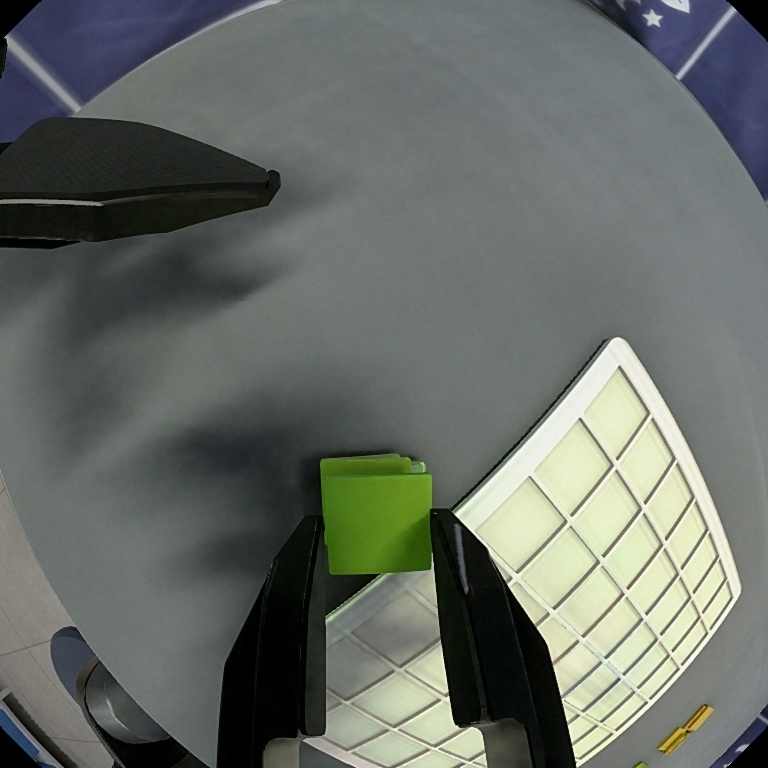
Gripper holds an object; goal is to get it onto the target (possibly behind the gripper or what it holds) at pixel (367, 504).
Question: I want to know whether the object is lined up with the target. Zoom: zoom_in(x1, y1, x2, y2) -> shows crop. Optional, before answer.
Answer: zoom_in(260, 410, 470, 620)
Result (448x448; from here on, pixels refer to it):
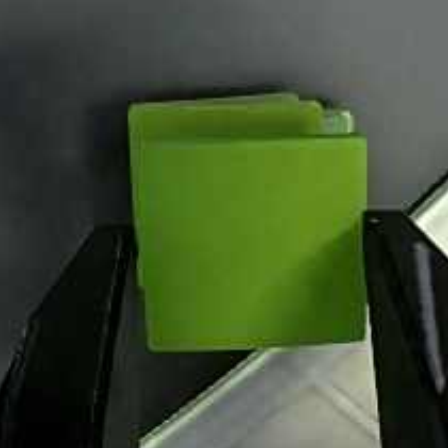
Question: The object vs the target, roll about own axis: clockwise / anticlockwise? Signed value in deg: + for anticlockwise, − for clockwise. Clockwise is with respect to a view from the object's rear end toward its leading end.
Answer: -0.4
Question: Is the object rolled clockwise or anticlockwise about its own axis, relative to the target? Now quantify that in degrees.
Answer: 0.4° clockwise
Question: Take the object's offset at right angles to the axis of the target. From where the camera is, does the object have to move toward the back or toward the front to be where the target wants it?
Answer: front
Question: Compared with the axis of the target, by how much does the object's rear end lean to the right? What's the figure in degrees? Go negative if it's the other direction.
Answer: -0.2
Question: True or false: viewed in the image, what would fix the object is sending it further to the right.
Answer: False
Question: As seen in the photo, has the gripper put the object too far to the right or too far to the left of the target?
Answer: It has put it too far to the right.
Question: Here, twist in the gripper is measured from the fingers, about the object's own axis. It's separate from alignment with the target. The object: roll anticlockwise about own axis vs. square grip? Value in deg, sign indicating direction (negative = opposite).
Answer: 1.2
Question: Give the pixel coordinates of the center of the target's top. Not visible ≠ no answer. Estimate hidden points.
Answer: (228, 200)
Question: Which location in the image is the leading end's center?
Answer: (253, 242)
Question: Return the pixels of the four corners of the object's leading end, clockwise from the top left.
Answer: (138, 138), (361, 131), (361, 331), (149, 340)
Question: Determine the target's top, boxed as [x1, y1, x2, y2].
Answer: [127, 102, 325, 290]
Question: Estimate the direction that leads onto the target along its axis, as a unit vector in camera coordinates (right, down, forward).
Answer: [-0.07, 0.06, 1.00]
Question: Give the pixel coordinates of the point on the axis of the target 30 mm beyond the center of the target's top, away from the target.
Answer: (235, 278)
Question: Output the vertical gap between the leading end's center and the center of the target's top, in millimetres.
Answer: 14.2
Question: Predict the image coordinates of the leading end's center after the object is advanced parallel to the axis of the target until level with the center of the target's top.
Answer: (247, 209)
